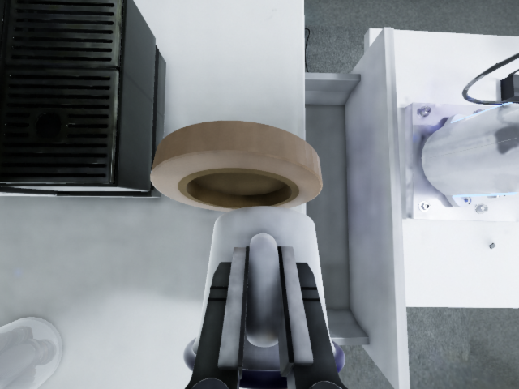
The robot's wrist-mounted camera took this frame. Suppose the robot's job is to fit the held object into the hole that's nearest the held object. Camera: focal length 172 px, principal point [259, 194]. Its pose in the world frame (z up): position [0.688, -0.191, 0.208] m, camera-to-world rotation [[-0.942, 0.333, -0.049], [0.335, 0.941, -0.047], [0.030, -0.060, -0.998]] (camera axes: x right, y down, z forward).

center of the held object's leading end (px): [264, 223]
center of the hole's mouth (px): [240, 195]
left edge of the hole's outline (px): [189, 194]
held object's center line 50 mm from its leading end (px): [263, 291]
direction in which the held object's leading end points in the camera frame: [0.02, -0.88, 0.47]
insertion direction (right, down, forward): [0.01, -0.94, 0.33]
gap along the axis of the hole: 21 mm
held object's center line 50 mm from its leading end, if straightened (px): [264, 290]
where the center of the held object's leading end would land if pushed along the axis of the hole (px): [264, 199]

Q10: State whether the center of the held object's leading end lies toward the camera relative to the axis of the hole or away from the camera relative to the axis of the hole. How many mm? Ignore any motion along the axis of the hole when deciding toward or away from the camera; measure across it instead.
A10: Unclear from this view: probably between 5 mm away and 16 mm away. I'd look again from closer, or from another side.

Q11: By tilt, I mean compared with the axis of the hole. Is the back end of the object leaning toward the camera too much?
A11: Yes

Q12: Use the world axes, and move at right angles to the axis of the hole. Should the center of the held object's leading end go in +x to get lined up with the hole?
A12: yes

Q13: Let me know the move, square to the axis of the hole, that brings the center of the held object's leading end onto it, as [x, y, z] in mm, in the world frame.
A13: [17.6, -9.7, 10.6]

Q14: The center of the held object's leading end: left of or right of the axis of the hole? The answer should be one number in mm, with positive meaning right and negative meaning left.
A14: 20

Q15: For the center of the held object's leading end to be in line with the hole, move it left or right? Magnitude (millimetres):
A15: left, 20 mm
